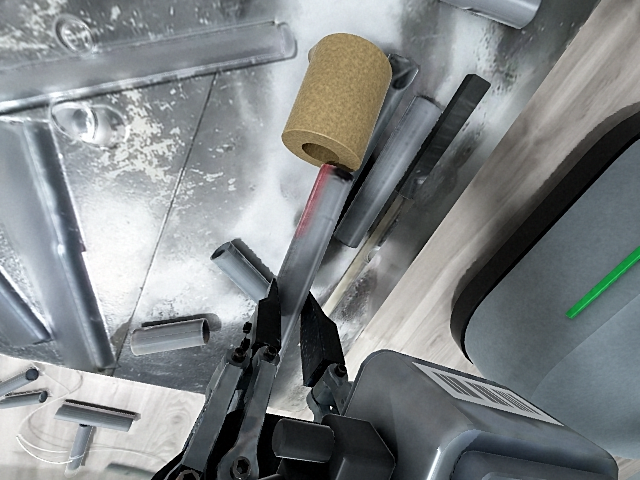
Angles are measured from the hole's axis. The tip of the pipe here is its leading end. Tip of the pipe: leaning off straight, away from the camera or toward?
Toward
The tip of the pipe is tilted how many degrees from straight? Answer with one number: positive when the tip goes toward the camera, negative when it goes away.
+5°
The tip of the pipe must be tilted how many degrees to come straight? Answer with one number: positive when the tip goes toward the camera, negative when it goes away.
-5°
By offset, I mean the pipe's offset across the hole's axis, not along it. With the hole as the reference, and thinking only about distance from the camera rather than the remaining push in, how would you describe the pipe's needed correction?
Closer to the camera
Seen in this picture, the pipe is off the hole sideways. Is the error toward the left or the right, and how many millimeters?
Toward the right, 13 mm
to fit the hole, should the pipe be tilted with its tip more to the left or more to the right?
left
